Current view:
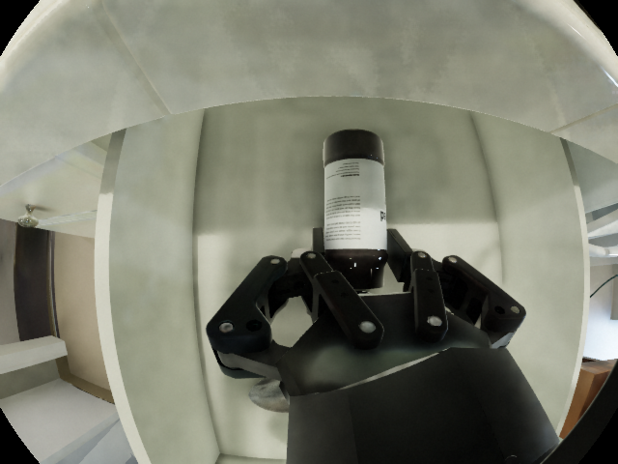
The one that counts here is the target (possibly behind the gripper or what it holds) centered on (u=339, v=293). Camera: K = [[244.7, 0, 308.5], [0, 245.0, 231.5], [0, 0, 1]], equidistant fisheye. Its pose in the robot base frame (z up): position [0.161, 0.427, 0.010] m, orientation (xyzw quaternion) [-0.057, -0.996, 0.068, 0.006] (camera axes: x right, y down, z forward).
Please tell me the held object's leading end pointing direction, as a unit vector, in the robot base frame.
[0.13, 0.99, -0.02]
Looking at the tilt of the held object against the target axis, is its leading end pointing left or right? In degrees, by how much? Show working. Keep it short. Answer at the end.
Leading end at (355, 286)
50 mm back along its center line: (355, 213)
If it were straight, that would be at (354, 213)
The difference has a component of 0.9 px right
At about 1.43 px/mm, that's 0.9 / 1.43 = 0.6 mm
Its tail end leans asin(0.6 / 50) = 1° that way, so its leading end points left
Final answer: left, 1 deg
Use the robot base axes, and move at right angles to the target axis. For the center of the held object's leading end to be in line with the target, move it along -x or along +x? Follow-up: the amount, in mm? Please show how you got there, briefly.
Move right ≈ -10.6 mm, along [-0.98, 0.12, 0.16]
Move to the far side ≈ -2.4 mm, along [-0.16, 0.02, -0.99]
x: -10.6 × -0.98 + -2.4 × -0.16 = 10.8 mm
Final answer: +x, 10.8 mm
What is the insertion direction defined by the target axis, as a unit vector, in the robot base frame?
[0.12, 0.99, 0.00]
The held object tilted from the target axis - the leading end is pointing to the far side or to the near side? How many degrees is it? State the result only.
far side, 1 deg
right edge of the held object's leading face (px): (383, 285)
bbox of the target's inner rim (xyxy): [309, 290, 369, 297]
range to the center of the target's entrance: 16.7 cm
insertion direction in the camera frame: [-0.01, 0.99, -0.14]
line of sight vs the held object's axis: 84 deg
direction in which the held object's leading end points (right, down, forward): [-0.02, 0.99, -0.12]
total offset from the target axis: 10.9 mm
